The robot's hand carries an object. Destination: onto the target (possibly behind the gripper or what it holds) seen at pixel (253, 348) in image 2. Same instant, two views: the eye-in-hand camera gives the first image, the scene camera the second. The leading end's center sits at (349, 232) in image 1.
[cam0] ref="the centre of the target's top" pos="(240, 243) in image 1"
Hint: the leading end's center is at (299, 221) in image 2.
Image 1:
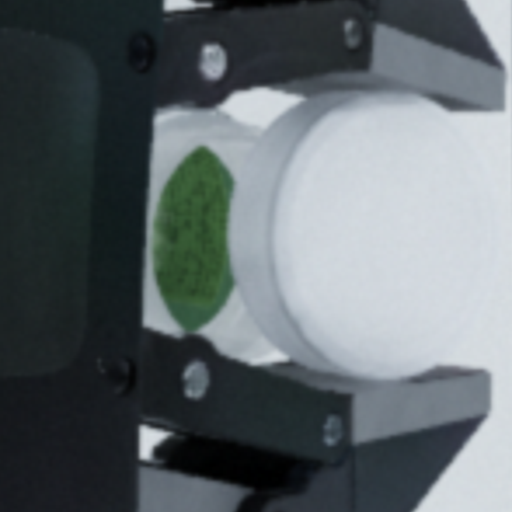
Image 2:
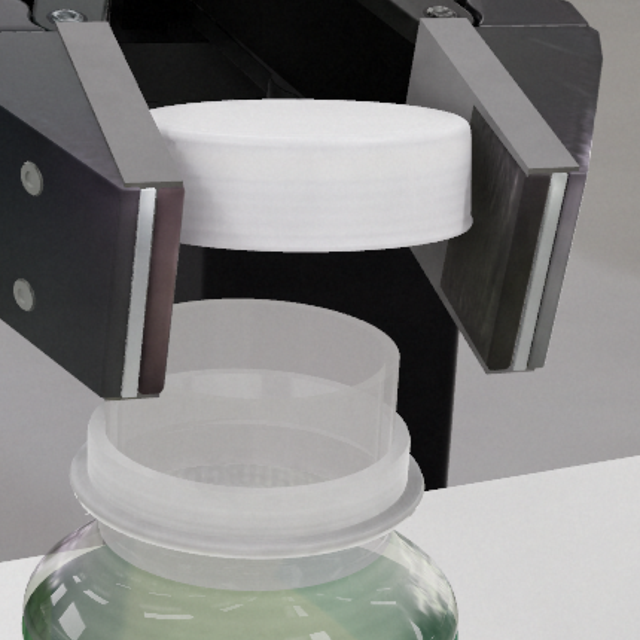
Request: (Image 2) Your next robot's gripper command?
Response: Swing the object's rear end 2° to the right and 8° nearer to the camera, pivoting on its leading end. Move the object 5 mm to the left and 5 mm further from the camera. Then slide it straight on.
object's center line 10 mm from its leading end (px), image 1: (389, 235)
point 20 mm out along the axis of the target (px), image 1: (323, 251)
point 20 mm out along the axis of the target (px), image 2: (260, 186)
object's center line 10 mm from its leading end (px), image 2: (300, 133)
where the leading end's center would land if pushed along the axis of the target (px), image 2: (292, 366)
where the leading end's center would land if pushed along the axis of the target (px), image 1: (275, 227)
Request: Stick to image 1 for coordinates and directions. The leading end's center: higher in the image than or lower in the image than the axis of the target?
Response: higher
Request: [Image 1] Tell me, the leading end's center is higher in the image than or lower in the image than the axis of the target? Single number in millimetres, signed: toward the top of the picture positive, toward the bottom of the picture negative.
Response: 3
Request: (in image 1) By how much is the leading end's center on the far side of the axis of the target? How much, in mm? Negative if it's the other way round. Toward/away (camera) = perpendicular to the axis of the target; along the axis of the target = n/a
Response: 7
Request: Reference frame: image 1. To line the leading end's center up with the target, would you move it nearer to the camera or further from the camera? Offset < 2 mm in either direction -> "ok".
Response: nearer
